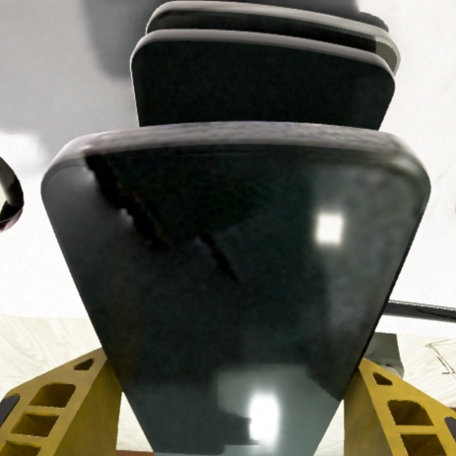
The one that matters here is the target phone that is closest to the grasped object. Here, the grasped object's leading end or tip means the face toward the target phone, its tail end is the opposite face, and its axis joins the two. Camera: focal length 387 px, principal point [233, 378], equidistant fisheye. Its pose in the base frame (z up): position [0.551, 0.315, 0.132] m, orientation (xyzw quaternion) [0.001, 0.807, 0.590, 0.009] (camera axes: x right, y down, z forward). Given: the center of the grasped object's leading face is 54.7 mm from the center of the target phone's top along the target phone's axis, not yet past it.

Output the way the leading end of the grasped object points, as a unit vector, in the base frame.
[-0.02, 0.24, -0.97]
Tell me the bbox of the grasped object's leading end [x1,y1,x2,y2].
[48, 132, 423, 445]
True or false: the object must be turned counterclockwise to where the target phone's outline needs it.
False
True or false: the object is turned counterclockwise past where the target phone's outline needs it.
True
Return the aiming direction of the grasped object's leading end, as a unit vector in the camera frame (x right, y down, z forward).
[0.03, -0.85, 0.52]
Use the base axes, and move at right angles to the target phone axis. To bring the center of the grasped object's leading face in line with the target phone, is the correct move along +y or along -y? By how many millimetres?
4.5 mm +y
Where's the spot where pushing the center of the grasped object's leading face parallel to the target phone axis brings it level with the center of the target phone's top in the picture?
[235, 222]
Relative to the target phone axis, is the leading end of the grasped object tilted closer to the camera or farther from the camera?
Farther
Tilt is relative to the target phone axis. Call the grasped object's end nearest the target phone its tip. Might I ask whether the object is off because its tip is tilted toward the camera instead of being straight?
No
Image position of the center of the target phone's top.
[245, 230]
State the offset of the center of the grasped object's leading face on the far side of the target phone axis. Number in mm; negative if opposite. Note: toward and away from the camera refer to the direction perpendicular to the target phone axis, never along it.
-4.5
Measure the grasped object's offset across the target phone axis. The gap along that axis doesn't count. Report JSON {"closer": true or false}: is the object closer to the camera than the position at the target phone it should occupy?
{"closer": true}
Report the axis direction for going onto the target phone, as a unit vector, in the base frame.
[0.00, 0.00, -1.00]
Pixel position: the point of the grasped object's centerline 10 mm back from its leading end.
[232, 380]
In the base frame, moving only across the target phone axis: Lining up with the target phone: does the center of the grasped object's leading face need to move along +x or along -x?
-x
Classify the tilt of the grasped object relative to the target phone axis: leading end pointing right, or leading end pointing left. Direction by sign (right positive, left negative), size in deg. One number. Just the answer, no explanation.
1
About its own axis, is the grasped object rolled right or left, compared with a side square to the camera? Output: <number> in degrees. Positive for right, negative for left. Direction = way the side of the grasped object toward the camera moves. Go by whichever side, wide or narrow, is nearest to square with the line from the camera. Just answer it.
-1
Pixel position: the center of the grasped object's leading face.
[233, 354]
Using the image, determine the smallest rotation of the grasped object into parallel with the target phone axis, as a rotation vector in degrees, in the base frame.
[-14, -1, 0]
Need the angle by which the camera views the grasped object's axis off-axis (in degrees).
55
